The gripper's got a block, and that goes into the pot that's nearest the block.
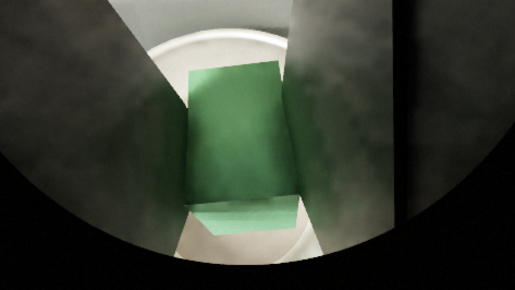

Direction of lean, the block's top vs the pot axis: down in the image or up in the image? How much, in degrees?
Up, 7 degrees

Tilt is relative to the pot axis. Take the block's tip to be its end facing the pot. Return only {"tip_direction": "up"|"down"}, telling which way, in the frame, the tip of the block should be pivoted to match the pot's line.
{"tip_direction": "up"}

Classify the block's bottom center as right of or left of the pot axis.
Right

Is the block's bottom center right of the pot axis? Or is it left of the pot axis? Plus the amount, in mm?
Right, 12.0 mm

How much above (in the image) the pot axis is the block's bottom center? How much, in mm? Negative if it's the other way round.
-7.9

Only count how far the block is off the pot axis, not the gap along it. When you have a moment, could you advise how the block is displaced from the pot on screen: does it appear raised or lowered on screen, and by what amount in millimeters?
Lowered, 7.9 mm

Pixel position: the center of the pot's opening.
(219,157)

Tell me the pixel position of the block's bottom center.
(249,173)

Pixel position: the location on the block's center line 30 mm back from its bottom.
(239,136)

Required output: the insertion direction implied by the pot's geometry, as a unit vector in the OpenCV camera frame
[0.08, 0.44, 0.89]

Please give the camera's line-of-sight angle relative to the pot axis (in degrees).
17 degrees

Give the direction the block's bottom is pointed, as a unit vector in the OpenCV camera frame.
[0.11, 0.54, 0.83]

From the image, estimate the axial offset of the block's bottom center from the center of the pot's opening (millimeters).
6.8 mm

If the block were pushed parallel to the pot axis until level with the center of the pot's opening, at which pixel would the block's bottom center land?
(250,177)
